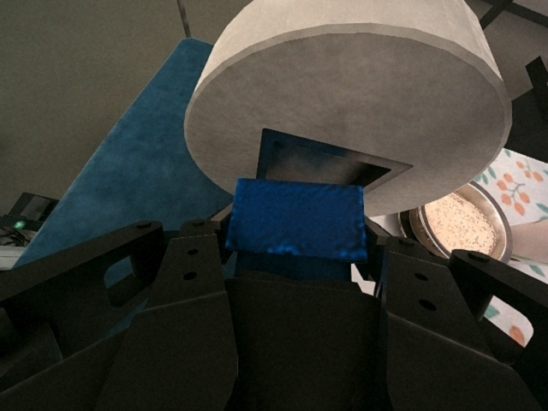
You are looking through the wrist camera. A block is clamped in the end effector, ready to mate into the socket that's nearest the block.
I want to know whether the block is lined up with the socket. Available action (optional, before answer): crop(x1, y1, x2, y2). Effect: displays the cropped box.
crop(190, 30, 470, 310)
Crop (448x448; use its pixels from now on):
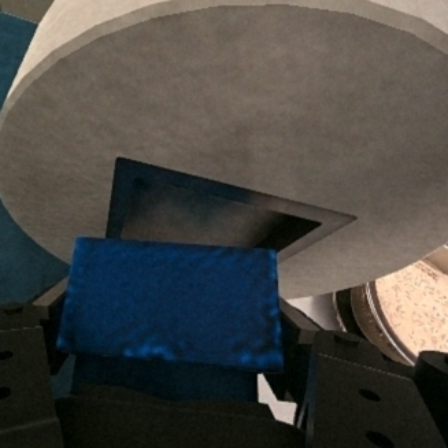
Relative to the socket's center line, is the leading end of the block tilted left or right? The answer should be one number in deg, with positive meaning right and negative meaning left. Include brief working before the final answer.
Leading end at (167, 276)
30 mm back along its center line: (162, 349)
If it were straight, that would be at (158, 348)
The difference has a component of 4.5 px right
At about 2.61 px/mm, that's 4.5 / 2.61 = 1.7 mm
Its tail end leans asin(1.7 / 30) = 3° that way, so its leading end points left
Answer: -3
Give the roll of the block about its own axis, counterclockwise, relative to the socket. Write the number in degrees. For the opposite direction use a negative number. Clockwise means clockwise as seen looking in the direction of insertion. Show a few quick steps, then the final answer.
Across its leading end, its midline runs from (94, 271) to (244, 282)
Matched to the socket, that would run from (92, 265) to (238, 287)
So it's rolled about 12° counterclockwise
Answer: 12
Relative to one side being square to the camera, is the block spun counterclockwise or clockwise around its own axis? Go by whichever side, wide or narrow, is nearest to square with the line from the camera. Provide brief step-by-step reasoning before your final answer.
Across its leading end, its midline runs from (94, 271) to (244, 282)
Square to the camera, that would run from (94, 272) to (245, 281)
So it's rolled about 2° clockwise
Answer: Clockwise
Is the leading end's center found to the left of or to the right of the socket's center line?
Left
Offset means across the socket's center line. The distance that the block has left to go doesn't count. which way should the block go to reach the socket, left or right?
right
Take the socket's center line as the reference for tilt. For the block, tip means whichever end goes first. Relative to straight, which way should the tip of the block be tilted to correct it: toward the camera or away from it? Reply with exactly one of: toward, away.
away
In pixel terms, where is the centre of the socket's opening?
(196, 244)
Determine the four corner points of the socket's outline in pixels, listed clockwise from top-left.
(135, 176), (324, 223), (230, 282), (115, 257)
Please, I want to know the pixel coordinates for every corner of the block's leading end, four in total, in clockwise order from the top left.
(75, 236), (277, 249), (225, 302), (105, 292)
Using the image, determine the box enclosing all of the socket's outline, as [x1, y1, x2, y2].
[115, 176, 324, 282]
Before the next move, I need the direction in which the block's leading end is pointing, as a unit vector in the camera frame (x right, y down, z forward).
[0.10, -0.94, 0.32]
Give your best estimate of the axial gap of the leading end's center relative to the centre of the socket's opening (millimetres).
16.1 mm
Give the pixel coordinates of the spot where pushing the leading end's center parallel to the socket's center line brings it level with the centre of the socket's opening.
(172, 243)
